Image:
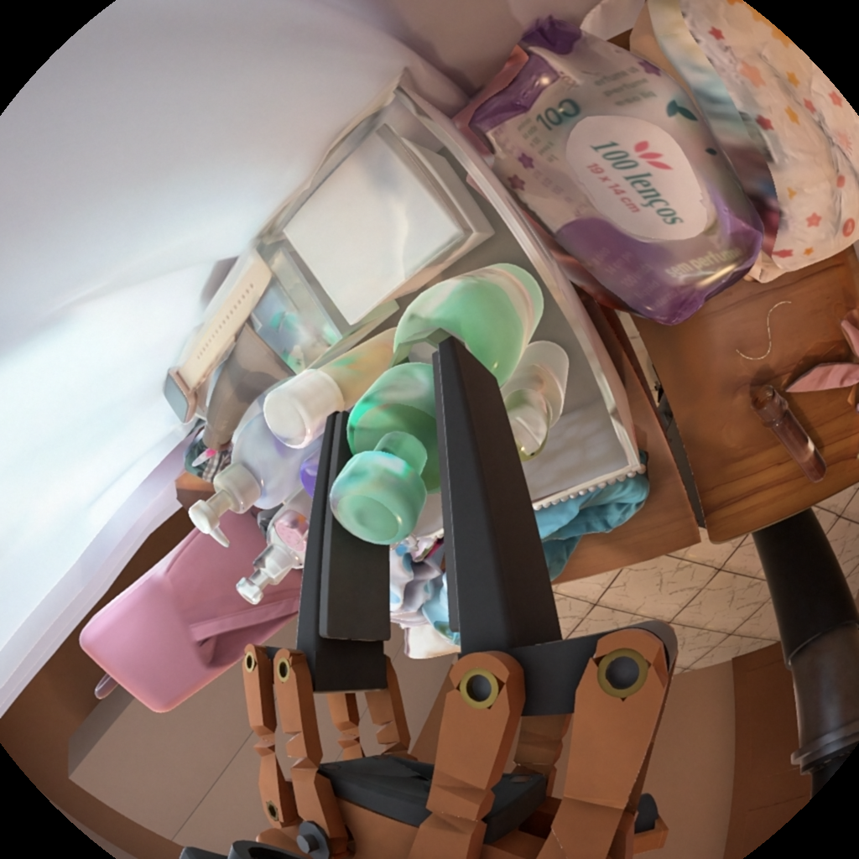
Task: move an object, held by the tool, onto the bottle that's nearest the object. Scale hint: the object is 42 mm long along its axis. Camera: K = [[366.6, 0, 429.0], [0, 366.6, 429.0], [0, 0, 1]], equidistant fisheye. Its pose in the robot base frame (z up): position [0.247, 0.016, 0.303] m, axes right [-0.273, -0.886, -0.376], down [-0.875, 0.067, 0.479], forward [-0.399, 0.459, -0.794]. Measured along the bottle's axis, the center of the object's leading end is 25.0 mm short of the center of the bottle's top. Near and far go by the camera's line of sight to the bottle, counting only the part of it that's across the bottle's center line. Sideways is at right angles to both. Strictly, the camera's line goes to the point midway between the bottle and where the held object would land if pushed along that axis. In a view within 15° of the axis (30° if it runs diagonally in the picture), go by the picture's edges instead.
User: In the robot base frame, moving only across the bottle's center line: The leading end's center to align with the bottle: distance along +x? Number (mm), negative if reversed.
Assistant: 4.5
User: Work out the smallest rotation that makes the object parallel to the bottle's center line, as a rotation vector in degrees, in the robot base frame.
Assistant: [-6, 5, 0]
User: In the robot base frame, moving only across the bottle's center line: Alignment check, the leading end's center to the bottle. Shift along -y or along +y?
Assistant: +y
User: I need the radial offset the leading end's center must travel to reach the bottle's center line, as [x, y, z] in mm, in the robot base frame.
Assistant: [4.5, 9.5, 0.0]
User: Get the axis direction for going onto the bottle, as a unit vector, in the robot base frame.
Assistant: [0.00, 0.00, -1.00]
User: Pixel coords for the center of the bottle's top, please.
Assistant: [423, 374]
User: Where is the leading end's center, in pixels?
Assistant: [422, 415]
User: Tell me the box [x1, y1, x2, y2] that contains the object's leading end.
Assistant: [369, 362, 479, 460]
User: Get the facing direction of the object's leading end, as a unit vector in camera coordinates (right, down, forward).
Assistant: [0.26, -0.54, 0.80]
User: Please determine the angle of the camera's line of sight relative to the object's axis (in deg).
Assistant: 35 degrees
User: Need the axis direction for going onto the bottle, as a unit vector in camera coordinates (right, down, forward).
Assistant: [0.38, -0.48, 0.79]
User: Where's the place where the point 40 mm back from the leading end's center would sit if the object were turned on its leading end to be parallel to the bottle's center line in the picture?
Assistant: [348, 500]
